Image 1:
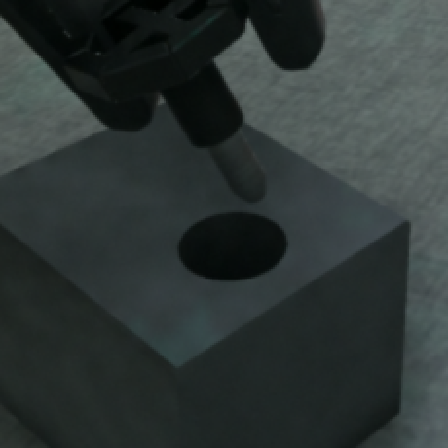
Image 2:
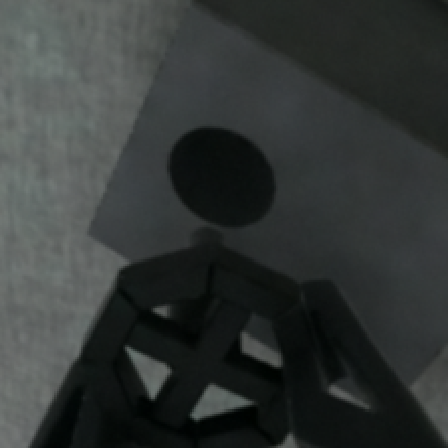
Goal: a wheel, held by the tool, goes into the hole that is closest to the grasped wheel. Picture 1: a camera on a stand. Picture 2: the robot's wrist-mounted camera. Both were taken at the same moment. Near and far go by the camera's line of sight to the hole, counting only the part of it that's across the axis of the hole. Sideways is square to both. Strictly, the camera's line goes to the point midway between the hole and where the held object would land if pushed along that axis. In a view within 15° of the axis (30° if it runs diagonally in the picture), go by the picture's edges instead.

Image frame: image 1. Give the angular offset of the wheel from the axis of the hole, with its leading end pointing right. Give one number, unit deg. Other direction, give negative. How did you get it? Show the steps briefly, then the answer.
Leading end at [257, 196]
20 mm back along its center line: [182, 69]
If it were straight, that would be at [253, 54]
The difference has a component of 71.6 px left
At about 9.02 px/mm, that's 71.6 / 9.02 = 7.9 mm
Its tail end leans asin(7.9 / 20) = 23° that way, so its leading end points right
So: 23

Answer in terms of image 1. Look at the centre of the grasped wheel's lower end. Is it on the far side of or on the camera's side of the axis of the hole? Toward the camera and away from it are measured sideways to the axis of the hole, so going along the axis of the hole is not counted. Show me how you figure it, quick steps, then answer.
Image 1: leading end at [257, 196], hole at [233, 245]
Image 2: leading end at [206, 236], hole at [221, 178]
Let g be the gap along the axis, d the offset away from image 1's camera, and s the offset to the right in image 1
s ≈ 3.0 mm
In image 1 it looks 5.6 mm out along the axis: 0.78 g + 0.63 d - 0.01 s = 5.6
In image 2 it looks 2.5 mm across the axis (right is positive): 0.84 d - 0.54 s = 2.5
Solving: g = 3.3 mm, d = 4.9 mm
So: far side
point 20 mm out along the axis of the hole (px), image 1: [227, 103]
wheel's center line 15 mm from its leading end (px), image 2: [204, 301]
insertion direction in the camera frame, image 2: [0.33, -0.43, 0.84]
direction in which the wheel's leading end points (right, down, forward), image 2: [-0.04, -0.29, 0.95]
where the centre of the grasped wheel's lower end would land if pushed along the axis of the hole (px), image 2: [217, 220]
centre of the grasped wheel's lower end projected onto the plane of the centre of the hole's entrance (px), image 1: [257, 218]

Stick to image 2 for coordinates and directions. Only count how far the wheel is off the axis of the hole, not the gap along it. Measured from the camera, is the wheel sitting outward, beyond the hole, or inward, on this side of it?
Outward

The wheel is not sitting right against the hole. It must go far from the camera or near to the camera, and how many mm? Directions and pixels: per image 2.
Near to the camera, by 5.3 mm.
